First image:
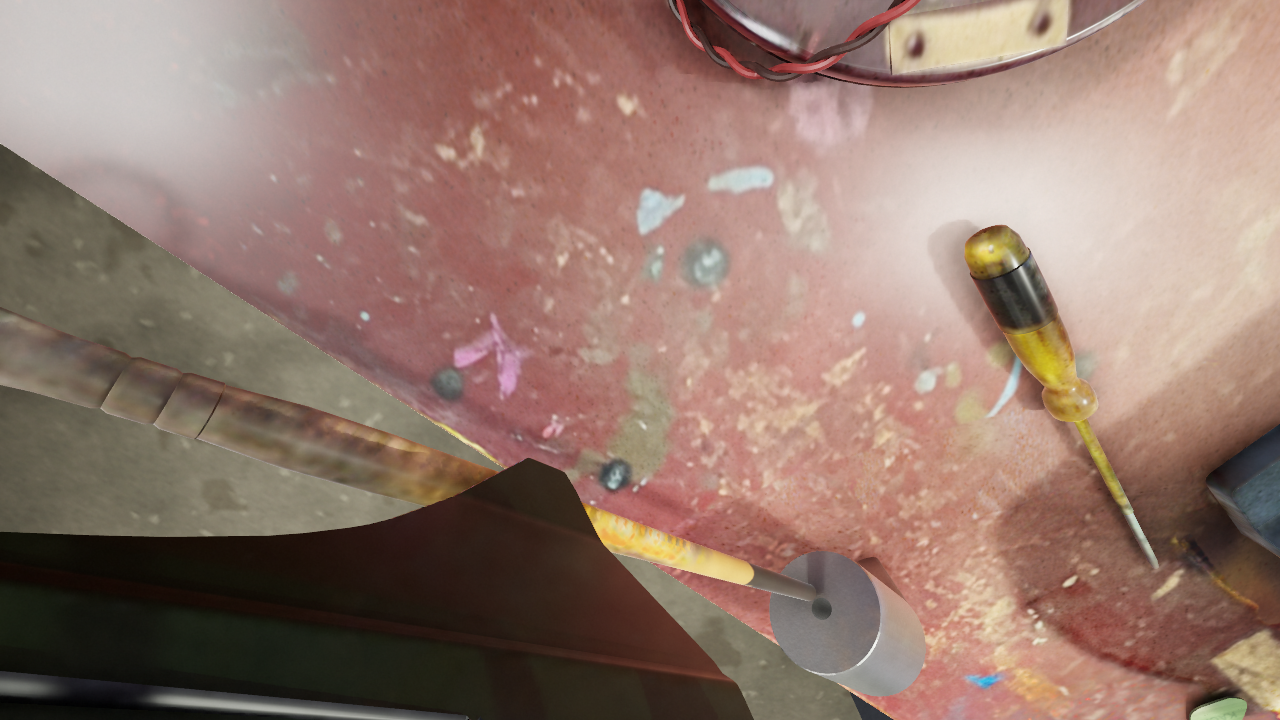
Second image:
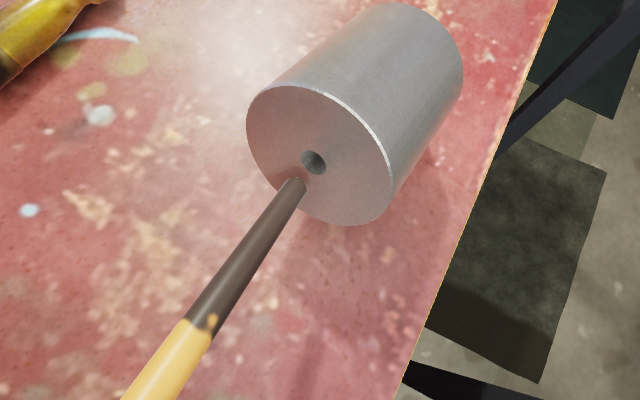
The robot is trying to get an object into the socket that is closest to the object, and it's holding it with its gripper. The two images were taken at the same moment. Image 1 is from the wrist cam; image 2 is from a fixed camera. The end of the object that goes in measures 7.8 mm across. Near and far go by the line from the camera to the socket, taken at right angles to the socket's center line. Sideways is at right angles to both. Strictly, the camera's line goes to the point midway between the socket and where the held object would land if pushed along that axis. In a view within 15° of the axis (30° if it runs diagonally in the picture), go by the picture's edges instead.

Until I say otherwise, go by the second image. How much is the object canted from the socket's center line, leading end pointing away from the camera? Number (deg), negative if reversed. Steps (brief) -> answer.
Leading end at [299, 182]
50 mm back along its center line: [198, 326]
If it were straight, that would be at [177, 317]
The difference has a component of 4.3 px towards the camera
At about 1.11 px/mm, that's 4.3 / 1.11 = 3.9 mm
Its back end leans asin(3.9 / 50) = 4° that way, so its leading end points away from the camera
=> 4
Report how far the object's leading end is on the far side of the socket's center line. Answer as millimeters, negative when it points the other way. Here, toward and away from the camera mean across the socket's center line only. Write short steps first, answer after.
The second image: leading end at [299, 182], socket at [313, 163]
The first image: leading end at [811, 593], socket at [821, 608]
Let g be the gap along the axis, d the offset away from the second image's camera, and s the offset to the right in the second image
s ≈ 0.8 mm
In the second image it looks 7.0 mm out along the axis: 0.78 g + 0.63 d = 7.0
In the first image it looks -3.3 mm across the axis (down is positive): -0.7 d + 0.72 s = -3.3
Solving: g = 4.5 mm, d = 5.5 mm
=> 5.5
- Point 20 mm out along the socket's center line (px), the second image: [272, 207]
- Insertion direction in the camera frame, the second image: [0.52, -0.63, 0.58]
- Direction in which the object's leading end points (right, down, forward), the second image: [0.41, -0.65, 0.64]
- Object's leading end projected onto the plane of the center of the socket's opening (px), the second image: [307, 173]
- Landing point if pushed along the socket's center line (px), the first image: [815, 595]
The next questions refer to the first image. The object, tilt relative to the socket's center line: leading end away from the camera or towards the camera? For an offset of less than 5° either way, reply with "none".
none
